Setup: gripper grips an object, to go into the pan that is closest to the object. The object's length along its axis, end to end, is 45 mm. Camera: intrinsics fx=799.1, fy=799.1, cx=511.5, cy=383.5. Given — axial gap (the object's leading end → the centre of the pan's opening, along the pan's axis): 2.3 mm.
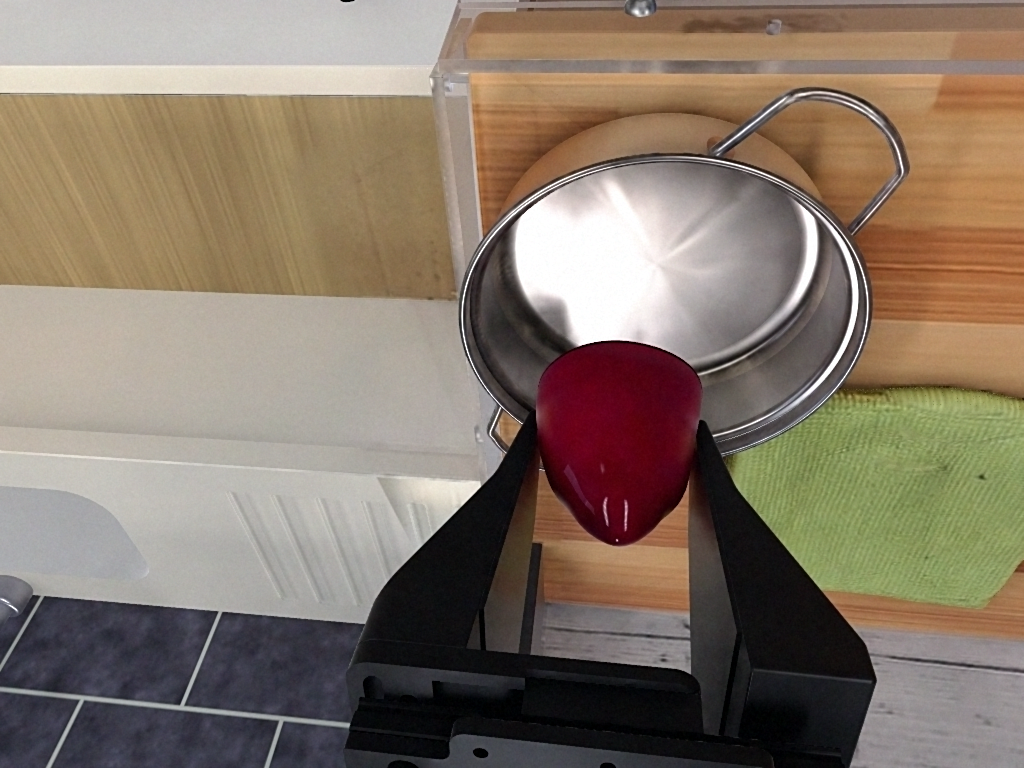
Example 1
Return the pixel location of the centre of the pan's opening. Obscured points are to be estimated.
(655, 338)
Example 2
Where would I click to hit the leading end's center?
(619, 395)
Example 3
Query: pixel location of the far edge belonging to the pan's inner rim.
(650, 462)
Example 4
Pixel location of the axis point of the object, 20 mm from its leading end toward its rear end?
(616, 456)
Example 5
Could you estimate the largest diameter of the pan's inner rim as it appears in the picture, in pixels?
399
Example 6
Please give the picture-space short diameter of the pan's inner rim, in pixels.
296
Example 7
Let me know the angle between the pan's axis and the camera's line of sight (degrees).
42
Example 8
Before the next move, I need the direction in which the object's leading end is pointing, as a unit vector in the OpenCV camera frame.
[0.13, -0.74, 0.66]
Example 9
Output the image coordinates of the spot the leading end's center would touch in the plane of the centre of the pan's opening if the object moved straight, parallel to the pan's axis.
(619, 389)
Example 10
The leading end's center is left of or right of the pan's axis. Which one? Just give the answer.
left
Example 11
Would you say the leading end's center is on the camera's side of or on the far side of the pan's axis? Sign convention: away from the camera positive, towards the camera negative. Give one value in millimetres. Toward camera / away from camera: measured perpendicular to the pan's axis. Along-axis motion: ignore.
18.0
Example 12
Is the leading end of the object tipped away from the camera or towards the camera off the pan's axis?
towards
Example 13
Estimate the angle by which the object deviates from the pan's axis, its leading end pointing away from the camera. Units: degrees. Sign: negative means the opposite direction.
-2
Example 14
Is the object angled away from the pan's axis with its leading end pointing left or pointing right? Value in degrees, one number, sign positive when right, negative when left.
1
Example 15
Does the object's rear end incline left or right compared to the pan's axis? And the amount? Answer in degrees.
1° left
